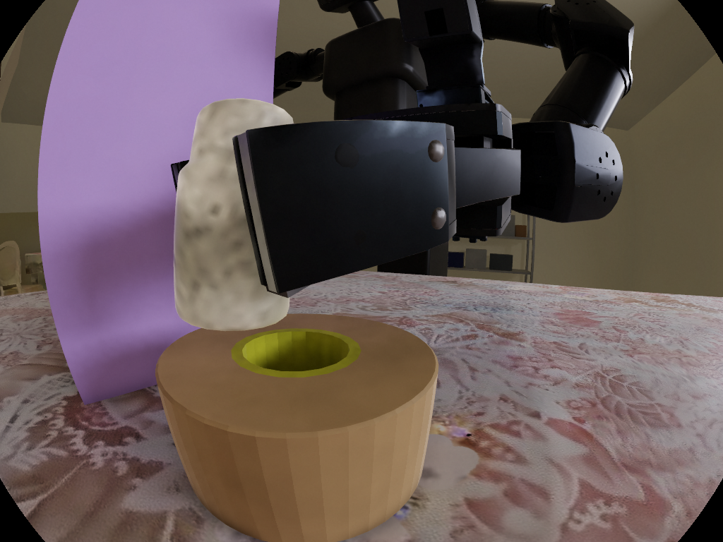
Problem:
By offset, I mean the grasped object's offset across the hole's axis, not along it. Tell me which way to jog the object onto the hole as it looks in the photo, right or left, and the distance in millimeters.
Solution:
Right, 15.3 millimeters
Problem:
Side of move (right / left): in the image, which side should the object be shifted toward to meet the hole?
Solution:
Right
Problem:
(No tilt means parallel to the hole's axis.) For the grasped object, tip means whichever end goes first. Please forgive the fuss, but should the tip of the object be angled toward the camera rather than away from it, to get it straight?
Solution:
Yes
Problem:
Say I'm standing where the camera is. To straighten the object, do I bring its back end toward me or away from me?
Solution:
Away
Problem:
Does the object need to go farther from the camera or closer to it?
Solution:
Farther from the camera, by 10.6 mm.
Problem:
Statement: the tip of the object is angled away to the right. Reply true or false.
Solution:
false
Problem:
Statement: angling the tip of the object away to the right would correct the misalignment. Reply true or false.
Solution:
true
